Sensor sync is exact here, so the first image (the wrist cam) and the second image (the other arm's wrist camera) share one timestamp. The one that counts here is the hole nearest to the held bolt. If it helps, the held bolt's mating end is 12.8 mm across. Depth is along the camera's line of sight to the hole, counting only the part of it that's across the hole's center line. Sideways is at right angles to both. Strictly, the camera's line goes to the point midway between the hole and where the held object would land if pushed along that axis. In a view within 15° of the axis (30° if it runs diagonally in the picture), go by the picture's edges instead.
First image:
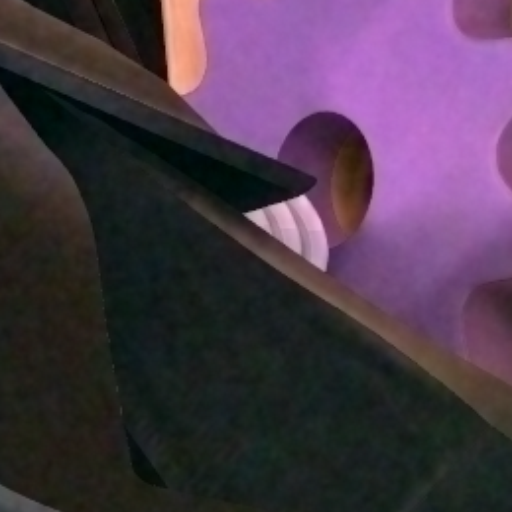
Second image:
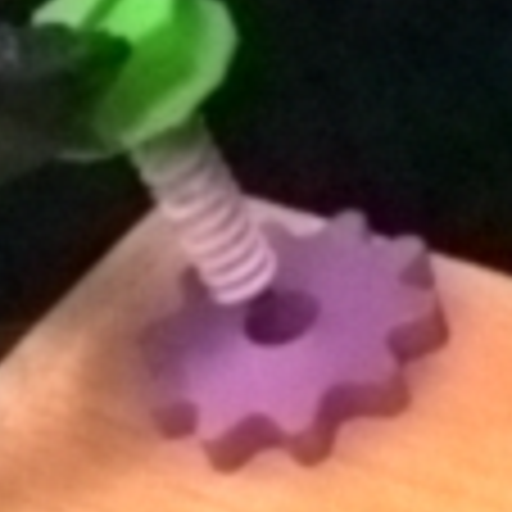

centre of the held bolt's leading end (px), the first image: (290, 245)
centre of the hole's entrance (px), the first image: (321, 180)
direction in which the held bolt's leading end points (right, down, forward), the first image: [0.69, 0.08, 0.72]
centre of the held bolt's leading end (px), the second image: (244, 284)
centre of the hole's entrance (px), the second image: (281, 317)
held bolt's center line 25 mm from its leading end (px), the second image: (184, 180)
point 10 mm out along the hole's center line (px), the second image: (264, 272)
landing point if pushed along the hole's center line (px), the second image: (253, 307)
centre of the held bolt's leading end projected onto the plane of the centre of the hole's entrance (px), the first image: (329, 247)
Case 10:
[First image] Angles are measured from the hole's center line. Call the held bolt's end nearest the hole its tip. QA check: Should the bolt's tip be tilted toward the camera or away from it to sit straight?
The tip should be tilted 6.7° toward the camera.
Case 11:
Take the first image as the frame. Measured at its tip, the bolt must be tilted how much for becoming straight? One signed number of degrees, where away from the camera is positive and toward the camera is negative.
-6.7°
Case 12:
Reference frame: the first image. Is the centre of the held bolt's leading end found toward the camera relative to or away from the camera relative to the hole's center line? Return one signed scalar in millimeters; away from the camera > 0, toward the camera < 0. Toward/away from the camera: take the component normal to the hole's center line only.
-2
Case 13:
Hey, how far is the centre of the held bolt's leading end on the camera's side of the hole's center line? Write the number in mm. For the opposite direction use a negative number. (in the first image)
2
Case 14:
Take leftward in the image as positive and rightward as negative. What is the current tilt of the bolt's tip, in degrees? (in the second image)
-5.9°
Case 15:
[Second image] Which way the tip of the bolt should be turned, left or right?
It should be turned to the left.
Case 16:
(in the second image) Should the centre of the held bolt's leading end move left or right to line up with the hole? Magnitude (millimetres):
4 mm right
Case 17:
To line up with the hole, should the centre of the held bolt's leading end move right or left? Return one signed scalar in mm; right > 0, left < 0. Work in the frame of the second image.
4
